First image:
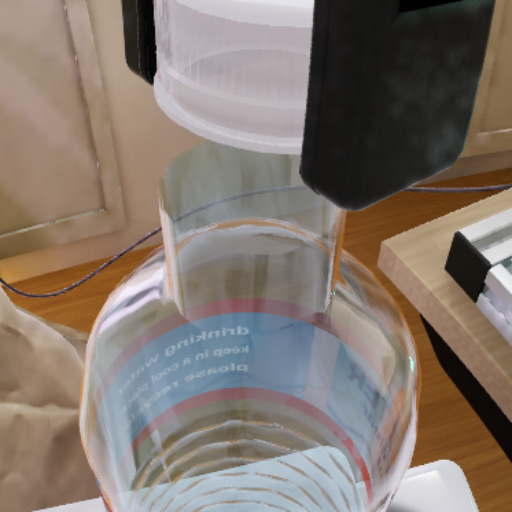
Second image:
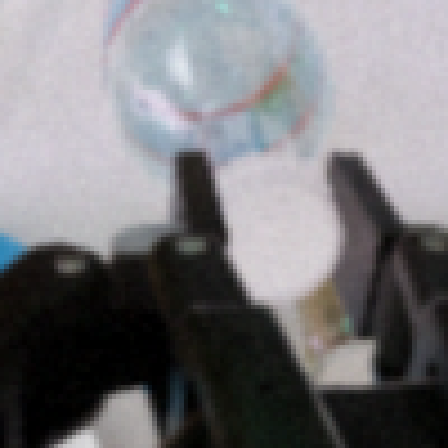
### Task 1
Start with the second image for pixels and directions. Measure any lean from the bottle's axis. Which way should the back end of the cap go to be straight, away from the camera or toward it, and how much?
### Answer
Away from the camera, 6 degrees.
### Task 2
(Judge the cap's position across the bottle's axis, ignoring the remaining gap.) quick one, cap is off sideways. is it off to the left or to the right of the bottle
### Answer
to the right
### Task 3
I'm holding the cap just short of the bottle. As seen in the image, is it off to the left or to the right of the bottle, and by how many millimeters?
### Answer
To the right, 1.8 mm
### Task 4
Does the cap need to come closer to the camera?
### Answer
No.
